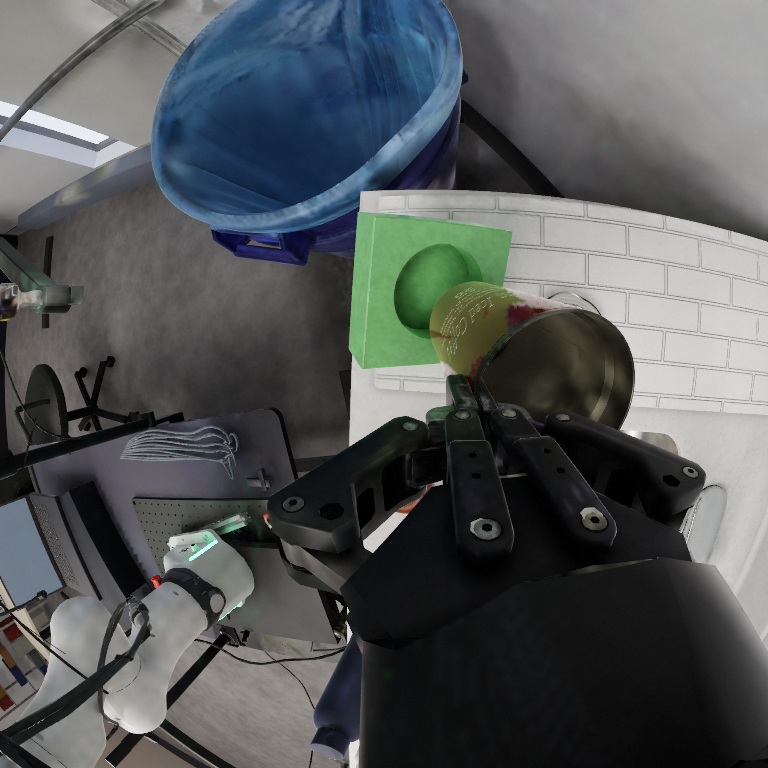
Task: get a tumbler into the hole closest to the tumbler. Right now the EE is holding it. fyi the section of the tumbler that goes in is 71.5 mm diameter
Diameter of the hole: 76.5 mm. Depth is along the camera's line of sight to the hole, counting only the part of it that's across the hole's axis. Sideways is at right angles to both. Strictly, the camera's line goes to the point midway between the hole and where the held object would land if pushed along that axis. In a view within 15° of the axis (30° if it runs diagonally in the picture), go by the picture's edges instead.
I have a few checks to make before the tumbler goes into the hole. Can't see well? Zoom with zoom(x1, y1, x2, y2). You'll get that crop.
zoom(320, 220, 660, 560)
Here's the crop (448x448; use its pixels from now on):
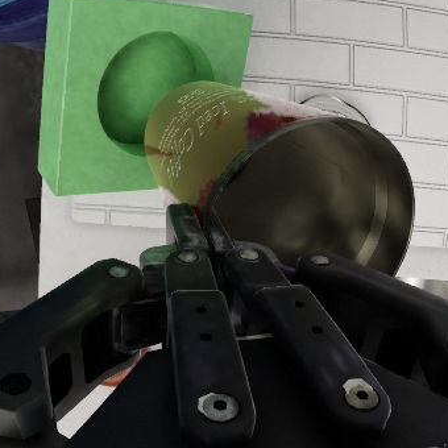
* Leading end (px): [201, 138]
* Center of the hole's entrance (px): [159, 96]
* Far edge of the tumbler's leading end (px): [243, 168]
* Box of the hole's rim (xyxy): [97, 31, 214, 156]
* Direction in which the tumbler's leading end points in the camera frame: [-0.07, -0.39, 0.92]
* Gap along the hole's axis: 16 mm
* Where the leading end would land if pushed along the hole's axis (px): [187, 129]
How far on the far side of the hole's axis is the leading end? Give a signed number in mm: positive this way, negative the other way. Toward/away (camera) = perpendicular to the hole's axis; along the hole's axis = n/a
31
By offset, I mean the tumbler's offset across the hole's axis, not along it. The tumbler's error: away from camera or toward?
Away from the camera.
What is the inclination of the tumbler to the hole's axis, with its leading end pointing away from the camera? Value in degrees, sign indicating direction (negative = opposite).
17
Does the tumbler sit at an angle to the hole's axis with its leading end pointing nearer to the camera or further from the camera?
Further
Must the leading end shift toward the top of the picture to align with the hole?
Yes
